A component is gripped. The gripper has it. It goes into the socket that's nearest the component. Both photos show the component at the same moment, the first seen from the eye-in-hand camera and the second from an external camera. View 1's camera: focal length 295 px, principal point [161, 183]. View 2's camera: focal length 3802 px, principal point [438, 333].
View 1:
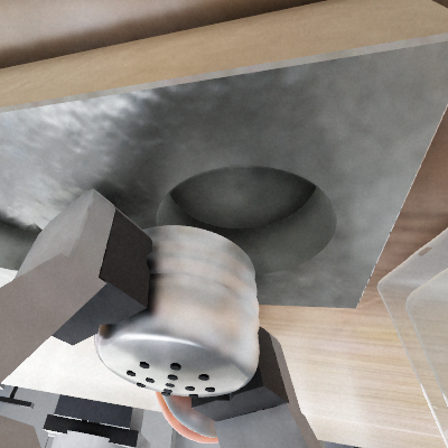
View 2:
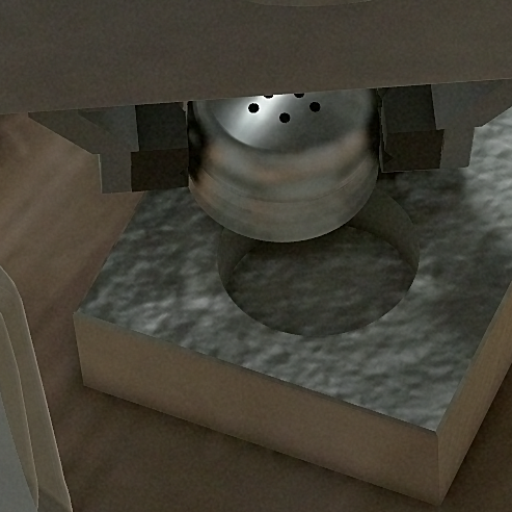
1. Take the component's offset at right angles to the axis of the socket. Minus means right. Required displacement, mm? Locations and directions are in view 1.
-11.9 mm
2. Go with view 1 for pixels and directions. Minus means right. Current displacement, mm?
11.9 mm
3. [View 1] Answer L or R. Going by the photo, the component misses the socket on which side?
L
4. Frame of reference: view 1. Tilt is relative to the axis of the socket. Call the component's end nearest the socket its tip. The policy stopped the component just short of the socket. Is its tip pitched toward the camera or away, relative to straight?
Its tip is pitched away from the camera.
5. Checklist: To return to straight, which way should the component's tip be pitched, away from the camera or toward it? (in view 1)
The tip should be pitched 5° toward the camera.
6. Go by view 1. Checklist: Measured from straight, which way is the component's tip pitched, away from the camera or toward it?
The tip is pitched 5° away from the camera.
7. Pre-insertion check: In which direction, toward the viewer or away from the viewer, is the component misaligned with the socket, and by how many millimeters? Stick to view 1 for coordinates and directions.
Away from the viewer, 14.8 mm
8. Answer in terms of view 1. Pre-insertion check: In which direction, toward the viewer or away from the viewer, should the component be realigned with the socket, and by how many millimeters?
Toward the viewer, 14.8 mm
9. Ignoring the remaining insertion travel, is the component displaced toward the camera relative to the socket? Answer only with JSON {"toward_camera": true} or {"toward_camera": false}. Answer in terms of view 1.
{"toward_camera": false}
